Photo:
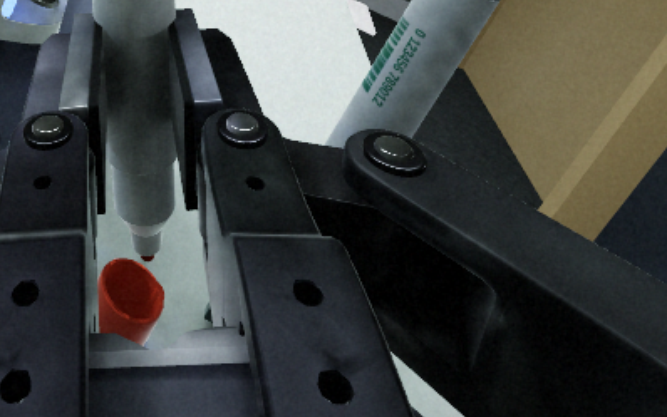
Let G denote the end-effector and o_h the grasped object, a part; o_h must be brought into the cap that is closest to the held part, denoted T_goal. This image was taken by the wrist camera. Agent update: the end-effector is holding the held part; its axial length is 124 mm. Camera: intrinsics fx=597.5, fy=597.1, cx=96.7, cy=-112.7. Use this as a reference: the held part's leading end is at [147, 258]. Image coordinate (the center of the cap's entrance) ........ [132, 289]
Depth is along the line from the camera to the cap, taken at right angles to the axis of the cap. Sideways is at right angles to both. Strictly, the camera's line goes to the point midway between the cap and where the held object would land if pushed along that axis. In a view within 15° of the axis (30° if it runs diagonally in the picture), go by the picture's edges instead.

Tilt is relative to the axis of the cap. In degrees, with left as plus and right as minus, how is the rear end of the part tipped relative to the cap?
+23°
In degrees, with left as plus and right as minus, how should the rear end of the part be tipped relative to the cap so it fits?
-23°
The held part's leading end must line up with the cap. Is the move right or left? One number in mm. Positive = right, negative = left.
+0.1
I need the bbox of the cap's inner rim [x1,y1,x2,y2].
[104, 261, 160, 319]
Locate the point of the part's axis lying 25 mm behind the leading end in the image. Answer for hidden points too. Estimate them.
[142, 169]
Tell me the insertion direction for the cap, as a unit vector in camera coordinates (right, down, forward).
[-0.34, 0.90, 0.28]
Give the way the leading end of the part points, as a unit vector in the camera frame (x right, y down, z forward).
[0.06, 0.97, 0.22]
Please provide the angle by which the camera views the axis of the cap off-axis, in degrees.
44
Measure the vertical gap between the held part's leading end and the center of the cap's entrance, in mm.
10.2
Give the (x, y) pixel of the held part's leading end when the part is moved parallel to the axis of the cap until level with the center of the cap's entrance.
[132, 288]
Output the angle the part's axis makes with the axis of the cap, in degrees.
24
